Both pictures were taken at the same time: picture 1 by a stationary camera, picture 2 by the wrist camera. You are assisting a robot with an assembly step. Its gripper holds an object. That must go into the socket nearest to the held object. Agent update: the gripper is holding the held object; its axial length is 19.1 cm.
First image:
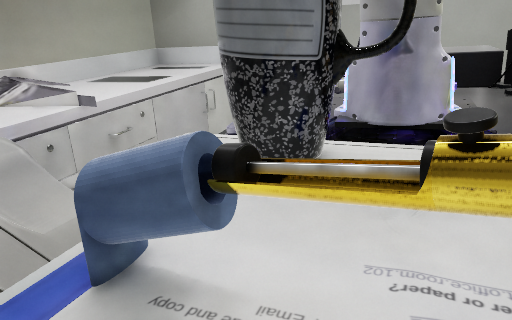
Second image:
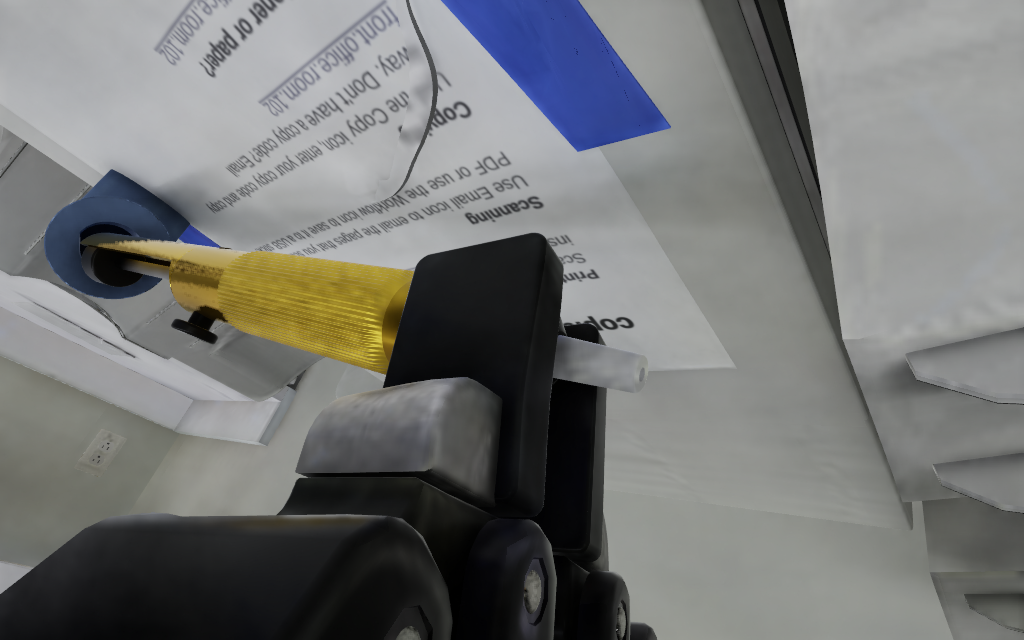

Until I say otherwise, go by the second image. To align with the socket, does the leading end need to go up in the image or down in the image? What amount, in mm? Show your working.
Leading end at (109, 257), socket at (112, 248)
Gap along the axis ≈ 6.2 mm
Pushed straight in, it lands at (108, 257)
Its miss has a component of 9.1 px down in the image
Scale that way ≈ 2.89 px/mm
Offset = 9.1 / 2.89 = 3.1 mm
So: up, 3.1 mm

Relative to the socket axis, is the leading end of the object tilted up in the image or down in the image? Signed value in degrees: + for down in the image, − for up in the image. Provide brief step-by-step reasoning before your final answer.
Leading end at (109, 257)
50 mm back along its center line: (176, 271)
If it were straight, that would be at (115, 261)
The difference has a component of 12.0 px down in the image
At about 3.64 px/mm, that's 12.0 / 3.64 = 3.3 mm
Its tail end leans asin(3.3 / 50) = 4° that way, so its leading end points up in the image
So: -4
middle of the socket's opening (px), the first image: (213, 179)
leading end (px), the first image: (223, 168)
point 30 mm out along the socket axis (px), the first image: (290, 164)
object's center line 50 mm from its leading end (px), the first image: (361, 173)
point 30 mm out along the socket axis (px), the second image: (116, 249)
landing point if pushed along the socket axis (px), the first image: (208, 171)

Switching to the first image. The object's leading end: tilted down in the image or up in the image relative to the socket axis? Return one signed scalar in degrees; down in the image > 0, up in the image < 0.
-10

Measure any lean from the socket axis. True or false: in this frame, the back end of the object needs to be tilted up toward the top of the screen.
True
